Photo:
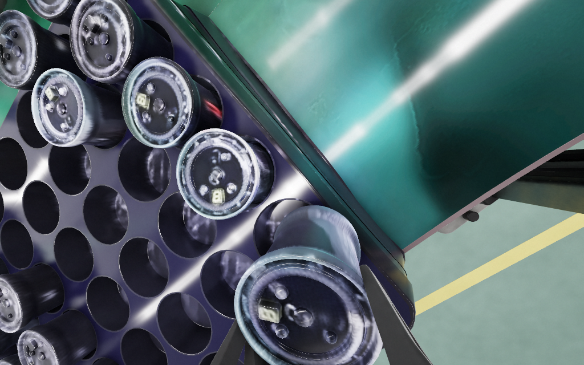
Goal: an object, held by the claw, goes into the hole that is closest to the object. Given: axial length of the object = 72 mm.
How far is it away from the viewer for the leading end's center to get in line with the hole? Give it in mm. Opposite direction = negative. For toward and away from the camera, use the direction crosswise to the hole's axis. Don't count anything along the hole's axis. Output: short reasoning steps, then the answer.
Leading end at (315, 243), hole at (290, 237)
Gap along the axis ≈ 7.5 mm
Pushed straight in, it lands at (316, 240)
Its miss has a component of 7.8 px toward the viewer
Scale that way ≈ 1.03 px/mm
Offset = 7.8 / 1.03 = 7.6 mm
Answer: 7.6
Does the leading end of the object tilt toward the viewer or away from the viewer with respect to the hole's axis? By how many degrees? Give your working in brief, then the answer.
If it were straight, the object would be seen about 24° from end-on
It's seen about 31° from end-on
Its tail end leans 31 - 24 = 7° away from the viewer, so its leading end points toward the viewer
Answer: Toward, 7°
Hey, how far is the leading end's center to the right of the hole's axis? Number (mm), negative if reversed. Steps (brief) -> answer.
Leading end at (315, 243), hole at (290, 237)
Gap along the axis ≈ 7.5 mm
Pushed straight in, it lands at (316, 240)
Its miss has a component of 25.0 px to the right
Scale that way ≈ 1.1 px/mm
Offset = 25.0 / 1.1 = 22.7 mm
Answer: 22.7
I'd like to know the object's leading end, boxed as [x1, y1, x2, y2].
[277, 204, 358, 279]
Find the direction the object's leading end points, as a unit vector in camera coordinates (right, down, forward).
[0.22, -0.19, 0.96]
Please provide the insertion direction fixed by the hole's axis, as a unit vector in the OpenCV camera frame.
[0.20, -0.09, 0.98]
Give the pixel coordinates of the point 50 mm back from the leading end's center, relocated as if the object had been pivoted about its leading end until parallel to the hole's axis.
(309, 279)
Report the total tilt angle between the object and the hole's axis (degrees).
6°
